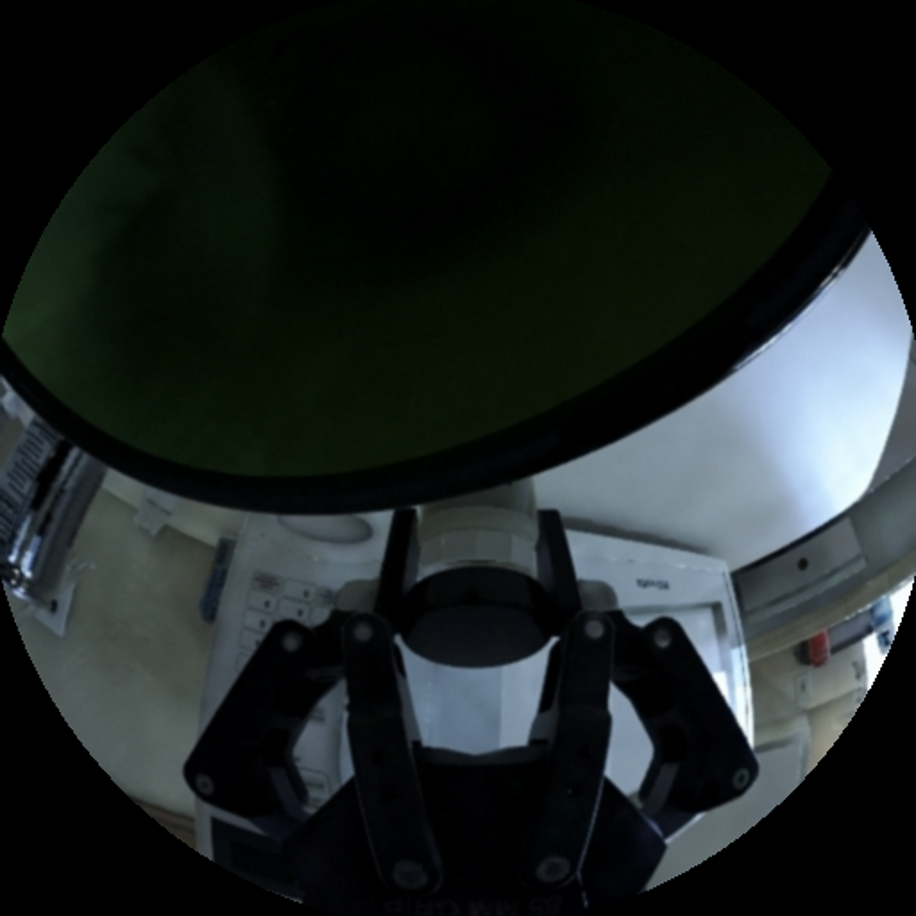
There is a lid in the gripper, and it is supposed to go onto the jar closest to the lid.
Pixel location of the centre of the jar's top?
[477, 578]
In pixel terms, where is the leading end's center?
[476, 609]
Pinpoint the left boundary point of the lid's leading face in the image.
[405, 608]
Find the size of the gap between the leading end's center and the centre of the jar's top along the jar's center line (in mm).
11
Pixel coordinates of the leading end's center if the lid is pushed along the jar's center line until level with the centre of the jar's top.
[477, 577]
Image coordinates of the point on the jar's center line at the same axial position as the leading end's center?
[477, 609]
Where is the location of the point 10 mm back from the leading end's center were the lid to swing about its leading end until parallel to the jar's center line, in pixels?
[475, 640]
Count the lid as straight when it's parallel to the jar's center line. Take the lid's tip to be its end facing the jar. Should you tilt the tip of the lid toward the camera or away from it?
toward
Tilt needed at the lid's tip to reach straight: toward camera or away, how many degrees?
Toward, 20°
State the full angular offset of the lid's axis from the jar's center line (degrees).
21
